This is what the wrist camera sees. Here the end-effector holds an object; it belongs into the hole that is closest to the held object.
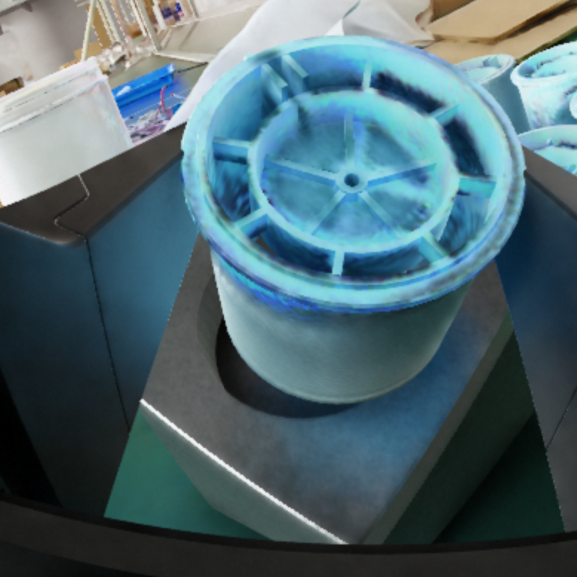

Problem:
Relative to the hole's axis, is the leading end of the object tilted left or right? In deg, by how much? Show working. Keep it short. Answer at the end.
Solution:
Leading end at (336, 298)
50 mm back along its center line: (354, 162)
If it were straight, that would be at (298, 154)
The difference has a component of 49.9 px right
At about 6.11 px/mm, that's 49.9 / 6.11 = 8.2 mm
Its rear end leans asin(8.2 / 50) = 9° that way, so its leading end points left
Answer: 9° left

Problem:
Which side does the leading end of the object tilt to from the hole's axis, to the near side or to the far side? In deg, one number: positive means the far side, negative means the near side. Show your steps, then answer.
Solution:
Leading end at (336, 298)
50 mm back along its center line: (354, 162)
If it were straight, that would be at (298, 154)
The difference has a component of 20.1 px to the near side
At about 4.58 px/mm, that's 20.1 / 4.58 = 4.4 mm
Its rear end leans asin(4.4 / 50) = 5° that way, so its leading end points to the far side
Answer: 5

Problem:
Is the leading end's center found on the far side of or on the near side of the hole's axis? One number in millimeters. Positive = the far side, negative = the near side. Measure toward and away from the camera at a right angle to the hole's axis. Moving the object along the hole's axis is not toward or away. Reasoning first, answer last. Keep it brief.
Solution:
Leading end at (336, 298), hole at (306, 311)
Gap along the axis ≈ 6.0 mm
Pushed straight in, it lands at (339, 310)
Its miss has a component of 8.3 px to the near side
Scale that way ≈ 3.69 px/mm
Offset = 8.3 / 3.69 = 2.2 mm
Answer: -2.2

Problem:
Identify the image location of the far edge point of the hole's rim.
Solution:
(281, 225)

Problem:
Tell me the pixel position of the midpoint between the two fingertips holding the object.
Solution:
(343, 157)

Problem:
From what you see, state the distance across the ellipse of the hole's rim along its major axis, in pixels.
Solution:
226

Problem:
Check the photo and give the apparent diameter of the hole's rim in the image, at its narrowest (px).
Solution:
195

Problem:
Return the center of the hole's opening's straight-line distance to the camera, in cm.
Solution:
15.1 cm
